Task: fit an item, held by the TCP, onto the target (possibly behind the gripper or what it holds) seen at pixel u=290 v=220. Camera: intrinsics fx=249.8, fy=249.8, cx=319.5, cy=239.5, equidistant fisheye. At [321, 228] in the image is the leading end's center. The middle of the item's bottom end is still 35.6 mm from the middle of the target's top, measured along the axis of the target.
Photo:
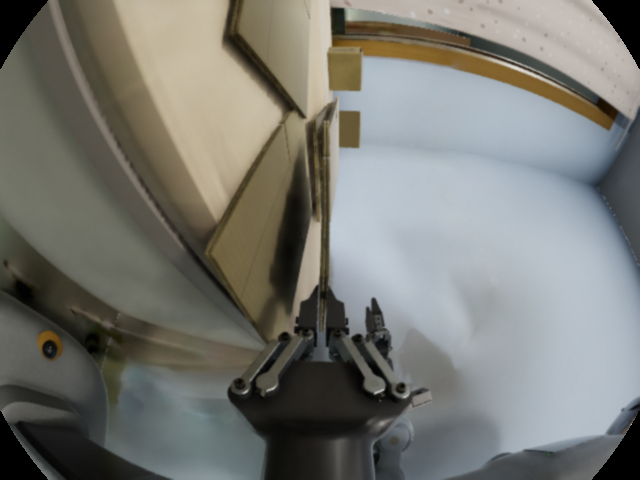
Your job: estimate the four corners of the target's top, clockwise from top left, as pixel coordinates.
[302, 96], [312, 211], [282, 360], [213, 254]
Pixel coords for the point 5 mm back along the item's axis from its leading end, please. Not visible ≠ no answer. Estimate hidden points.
[325, 228]
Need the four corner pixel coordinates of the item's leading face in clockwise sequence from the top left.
[323, 120], [321, 210], [318, 332], [319, 273]
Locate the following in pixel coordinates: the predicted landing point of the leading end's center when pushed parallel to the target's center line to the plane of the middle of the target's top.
[292, 227]
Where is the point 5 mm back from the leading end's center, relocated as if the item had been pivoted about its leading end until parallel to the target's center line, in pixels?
[325, 228]
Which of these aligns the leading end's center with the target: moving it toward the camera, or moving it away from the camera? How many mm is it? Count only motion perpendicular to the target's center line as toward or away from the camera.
Can't tell exactly from this view: probably between 17.0 mm toward and 4.0 mm away. I'd look again from closer, or from another side.
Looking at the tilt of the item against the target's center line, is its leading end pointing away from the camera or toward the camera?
Toward
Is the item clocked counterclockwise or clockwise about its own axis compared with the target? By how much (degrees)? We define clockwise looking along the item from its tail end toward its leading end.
Counterclockwise, 7°
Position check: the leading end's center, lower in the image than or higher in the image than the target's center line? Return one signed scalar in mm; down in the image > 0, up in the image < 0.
7.7
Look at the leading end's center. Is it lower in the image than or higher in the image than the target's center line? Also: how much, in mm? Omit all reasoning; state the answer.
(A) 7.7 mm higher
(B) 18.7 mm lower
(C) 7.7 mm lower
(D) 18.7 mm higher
C
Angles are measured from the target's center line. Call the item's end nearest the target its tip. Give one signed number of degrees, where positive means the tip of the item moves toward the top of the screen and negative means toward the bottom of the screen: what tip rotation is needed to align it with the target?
2
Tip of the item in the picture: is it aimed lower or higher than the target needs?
lower
